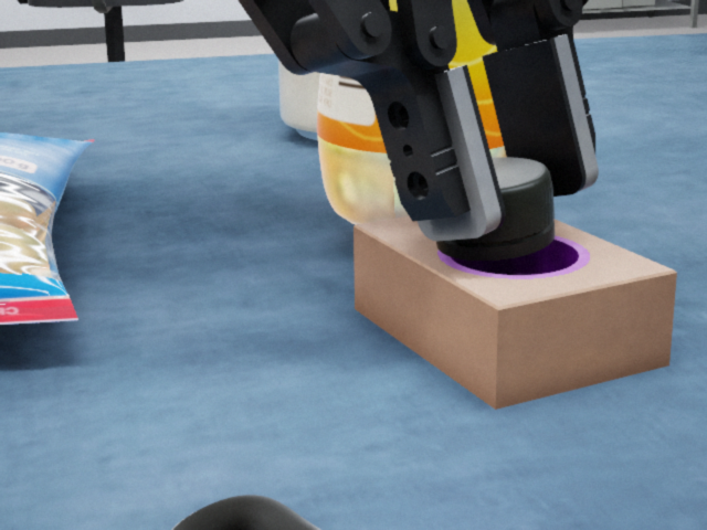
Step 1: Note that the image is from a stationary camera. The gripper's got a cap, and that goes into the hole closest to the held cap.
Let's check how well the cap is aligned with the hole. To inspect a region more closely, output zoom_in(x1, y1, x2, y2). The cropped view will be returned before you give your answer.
zoom_in(340, 40, 660, 360)
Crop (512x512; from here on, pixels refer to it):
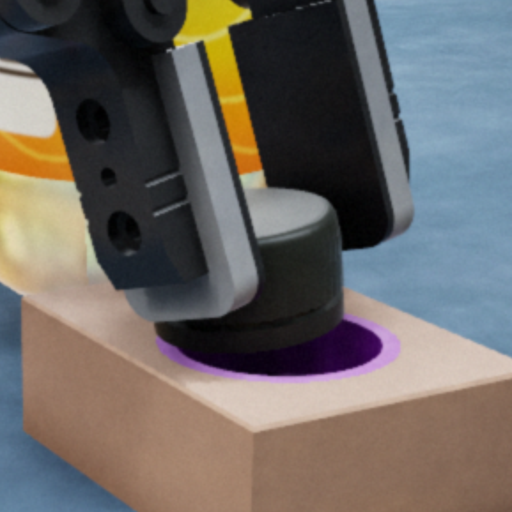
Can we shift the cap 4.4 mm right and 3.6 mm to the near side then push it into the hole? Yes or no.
No. Tilt the cap's top 6° right and 3° to the far side, pivoting on its leading end. Then make that move, and slide it straight in.
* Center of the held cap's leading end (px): [249, 320]
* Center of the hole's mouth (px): [277, 341]
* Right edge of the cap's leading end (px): [344, 312]
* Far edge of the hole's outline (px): [277, 310]
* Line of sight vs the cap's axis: 69°
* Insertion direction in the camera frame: [0.02, 0.94, 0.33]
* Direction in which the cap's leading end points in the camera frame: [0.13, 0.92, 0.36]
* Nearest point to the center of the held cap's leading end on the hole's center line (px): [278, 328]
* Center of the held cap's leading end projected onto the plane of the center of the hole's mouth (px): [248, 333]
